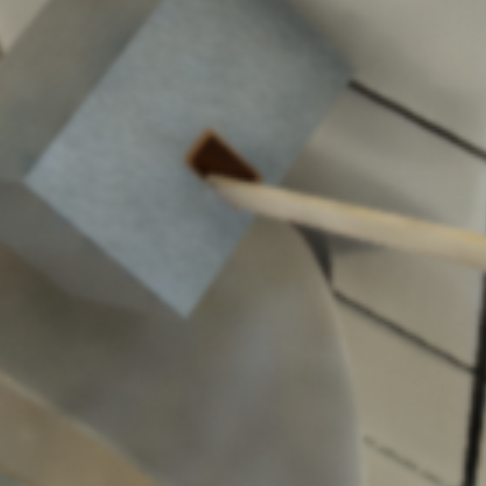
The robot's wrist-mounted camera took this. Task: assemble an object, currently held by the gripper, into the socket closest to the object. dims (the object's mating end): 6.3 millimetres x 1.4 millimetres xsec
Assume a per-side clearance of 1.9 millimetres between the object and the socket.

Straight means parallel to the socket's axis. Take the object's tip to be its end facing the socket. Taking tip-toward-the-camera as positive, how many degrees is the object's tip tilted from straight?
-9 degrees
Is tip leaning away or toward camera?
away
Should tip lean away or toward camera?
toward
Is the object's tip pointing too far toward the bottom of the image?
No
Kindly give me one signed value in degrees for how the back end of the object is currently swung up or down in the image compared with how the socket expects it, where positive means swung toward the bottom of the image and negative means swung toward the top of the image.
+3°
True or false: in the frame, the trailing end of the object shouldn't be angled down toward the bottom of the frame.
True
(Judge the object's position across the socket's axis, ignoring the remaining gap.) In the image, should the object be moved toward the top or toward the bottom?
Top
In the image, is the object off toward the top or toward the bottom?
Bottom
